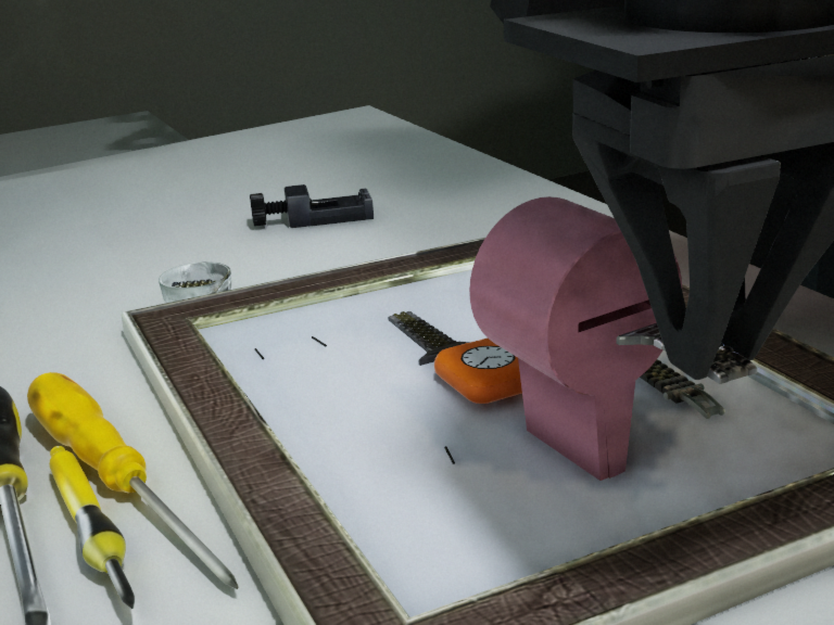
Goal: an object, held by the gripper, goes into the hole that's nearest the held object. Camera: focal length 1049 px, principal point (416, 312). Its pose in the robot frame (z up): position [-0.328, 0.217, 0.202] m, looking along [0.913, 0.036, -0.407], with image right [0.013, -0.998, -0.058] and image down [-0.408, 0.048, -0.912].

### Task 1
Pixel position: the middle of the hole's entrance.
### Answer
(617, 314)
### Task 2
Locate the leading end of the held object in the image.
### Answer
(654, 326)
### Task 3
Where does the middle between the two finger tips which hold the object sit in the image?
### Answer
(711, 362)
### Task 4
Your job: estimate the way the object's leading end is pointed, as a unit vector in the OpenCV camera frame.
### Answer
[-0.52, -0.34, 0.78]
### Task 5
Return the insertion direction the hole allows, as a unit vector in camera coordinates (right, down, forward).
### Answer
[-0.51, -0.32, 0.80]
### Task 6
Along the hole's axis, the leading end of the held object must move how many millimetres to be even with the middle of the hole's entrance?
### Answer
16.7 mm
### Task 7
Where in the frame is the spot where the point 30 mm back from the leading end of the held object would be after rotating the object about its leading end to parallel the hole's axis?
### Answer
(724, 360)
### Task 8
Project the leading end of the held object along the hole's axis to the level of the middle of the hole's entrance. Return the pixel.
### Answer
(620, 309)
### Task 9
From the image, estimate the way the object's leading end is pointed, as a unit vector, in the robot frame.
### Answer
[0.85, 0.53, 0.02]
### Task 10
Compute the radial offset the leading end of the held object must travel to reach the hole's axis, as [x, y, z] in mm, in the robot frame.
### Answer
[-0.6, 1.0, -1.6]
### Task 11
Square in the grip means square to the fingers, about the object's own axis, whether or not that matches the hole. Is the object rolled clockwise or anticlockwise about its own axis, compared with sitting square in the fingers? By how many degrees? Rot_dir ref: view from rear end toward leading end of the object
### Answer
0°
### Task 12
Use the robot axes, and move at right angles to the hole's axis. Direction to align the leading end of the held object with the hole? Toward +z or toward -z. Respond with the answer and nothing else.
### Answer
-z
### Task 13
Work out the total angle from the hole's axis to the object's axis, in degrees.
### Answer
1°
